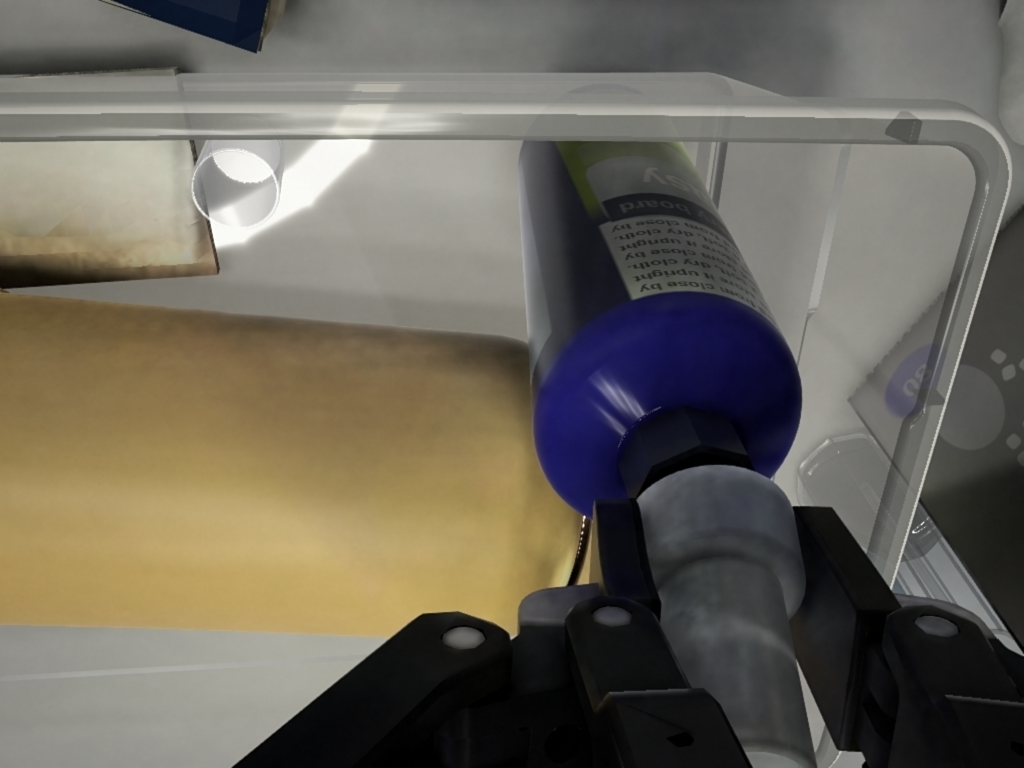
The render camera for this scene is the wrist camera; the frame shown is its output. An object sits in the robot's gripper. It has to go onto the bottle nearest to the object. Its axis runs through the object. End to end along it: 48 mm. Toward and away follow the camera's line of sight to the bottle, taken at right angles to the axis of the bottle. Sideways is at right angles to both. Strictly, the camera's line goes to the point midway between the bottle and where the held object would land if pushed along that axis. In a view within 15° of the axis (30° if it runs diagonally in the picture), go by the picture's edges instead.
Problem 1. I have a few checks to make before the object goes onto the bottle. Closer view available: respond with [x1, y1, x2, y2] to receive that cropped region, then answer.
[510, 268, 1010, 768]
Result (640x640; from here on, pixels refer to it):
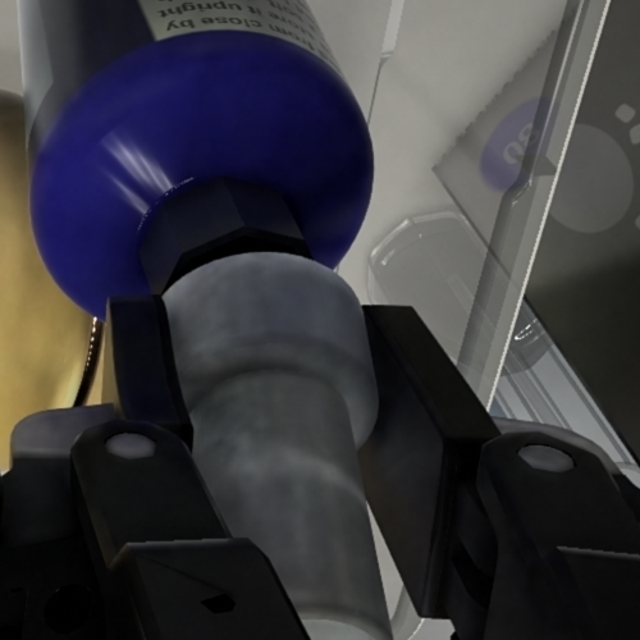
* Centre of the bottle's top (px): (241, 295)
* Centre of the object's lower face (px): (254, 331)
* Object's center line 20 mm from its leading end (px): (277, 451)
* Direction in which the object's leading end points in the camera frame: [0.02, -0.59, 0.81]
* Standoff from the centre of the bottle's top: 4.7 mm
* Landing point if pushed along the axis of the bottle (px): (244, 308)

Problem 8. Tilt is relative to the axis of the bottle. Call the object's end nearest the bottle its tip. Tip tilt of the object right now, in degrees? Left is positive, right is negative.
-8°

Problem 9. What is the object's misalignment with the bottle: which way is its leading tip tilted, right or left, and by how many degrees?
Right, 8 degrees

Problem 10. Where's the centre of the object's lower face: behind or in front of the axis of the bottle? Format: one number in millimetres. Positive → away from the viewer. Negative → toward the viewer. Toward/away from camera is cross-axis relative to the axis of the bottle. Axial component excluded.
2.3
